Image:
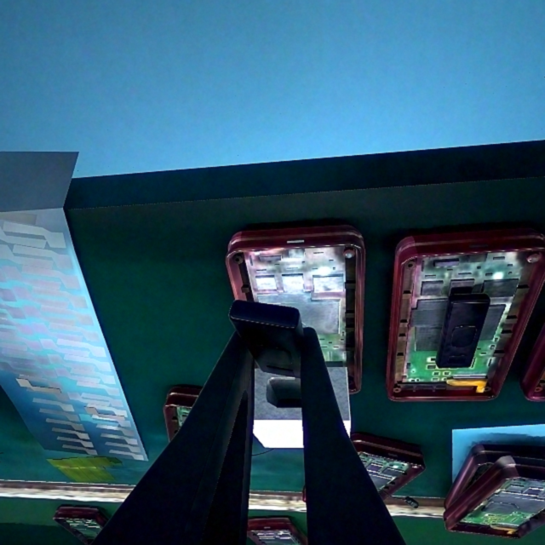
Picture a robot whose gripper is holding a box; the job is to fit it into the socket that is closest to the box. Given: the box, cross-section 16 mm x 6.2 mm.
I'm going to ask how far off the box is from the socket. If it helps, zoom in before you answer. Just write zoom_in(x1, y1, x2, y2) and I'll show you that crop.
zoom_in(200, 230, 430, 460)
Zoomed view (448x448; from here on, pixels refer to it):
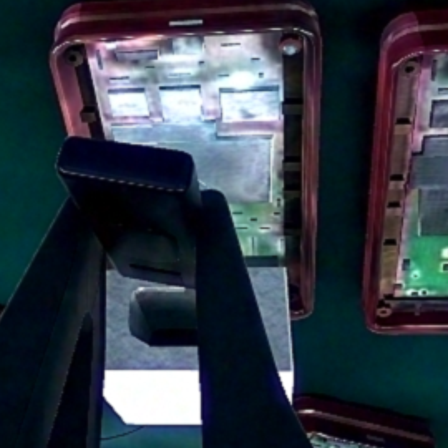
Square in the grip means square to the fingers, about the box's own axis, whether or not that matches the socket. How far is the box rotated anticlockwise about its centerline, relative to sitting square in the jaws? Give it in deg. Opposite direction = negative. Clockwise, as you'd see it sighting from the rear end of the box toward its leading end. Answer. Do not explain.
-11.1
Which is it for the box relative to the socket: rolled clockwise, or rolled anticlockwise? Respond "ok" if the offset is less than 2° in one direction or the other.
Clockwise
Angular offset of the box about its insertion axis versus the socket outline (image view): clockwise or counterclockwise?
clockwise
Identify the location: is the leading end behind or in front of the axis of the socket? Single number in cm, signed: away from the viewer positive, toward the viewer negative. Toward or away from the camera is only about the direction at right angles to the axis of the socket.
0.04
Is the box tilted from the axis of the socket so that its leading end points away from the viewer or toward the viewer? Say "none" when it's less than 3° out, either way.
Away
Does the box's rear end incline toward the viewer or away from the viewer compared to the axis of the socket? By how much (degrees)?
5.5° toward
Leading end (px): (166, 269)
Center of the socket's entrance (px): (183, 315)
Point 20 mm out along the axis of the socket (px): (171, 278)
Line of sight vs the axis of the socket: 18.3°
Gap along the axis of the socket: 2.35 cm
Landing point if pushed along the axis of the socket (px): (181, 314)
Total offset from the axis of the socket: 0.05 cm
